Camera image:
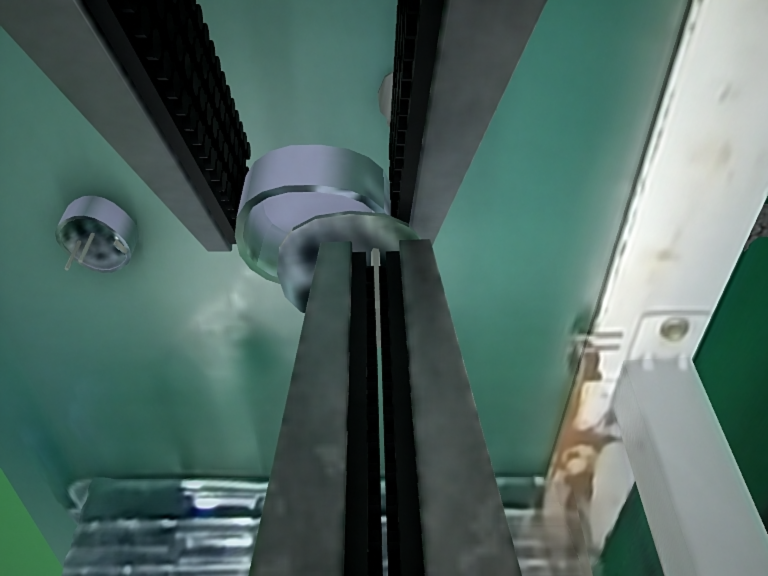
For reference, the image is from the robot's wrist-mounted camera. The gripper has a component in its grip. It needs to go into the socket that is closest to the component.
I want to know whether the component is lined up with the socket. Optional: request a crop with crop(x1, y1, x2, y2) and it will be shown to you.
crop(190, 70, 550, 430)
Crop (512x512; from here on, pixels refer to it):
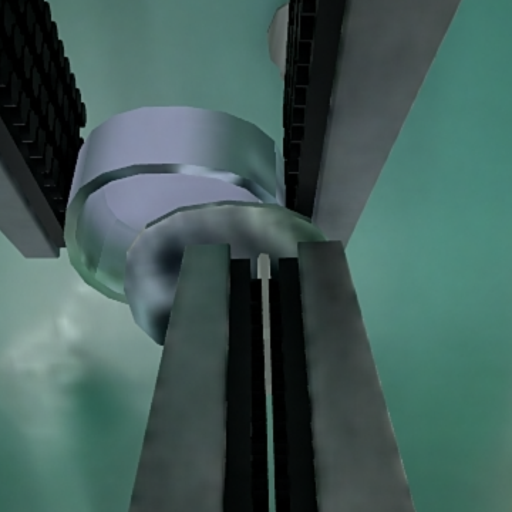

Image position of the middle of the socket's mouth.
x=178, y=241

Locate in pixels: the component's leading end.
x=232, y=280

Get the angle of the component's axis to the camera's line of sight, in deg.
31°

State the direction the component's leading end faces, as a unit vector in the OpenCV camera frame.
[-0.02, -0.53, 0.84]

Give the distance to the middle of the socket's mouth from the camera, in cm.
12.2 cm

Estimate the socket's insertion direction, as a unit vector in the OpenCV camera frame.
[-0.01, -0.68, 0.73]

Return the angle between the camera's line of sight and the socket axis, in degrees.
39°

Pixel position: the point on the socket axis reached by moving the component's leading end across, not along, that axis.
x=173, y=292

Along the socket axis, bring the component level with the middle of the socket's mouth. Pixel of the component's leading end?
x=233, y=230

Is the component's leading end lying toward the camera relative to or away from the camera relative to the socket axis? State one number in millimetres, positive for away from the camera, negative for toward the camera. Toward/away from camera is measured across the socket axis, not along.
-2.3

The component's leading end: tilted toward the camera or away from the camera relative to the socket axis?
away

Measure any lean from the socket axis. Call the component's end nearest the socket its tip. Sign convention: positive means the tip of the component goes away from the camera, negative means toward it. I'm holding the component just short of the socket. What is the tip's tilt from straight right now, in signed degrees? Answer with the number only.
11

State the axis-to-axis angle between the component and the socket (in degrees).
11°
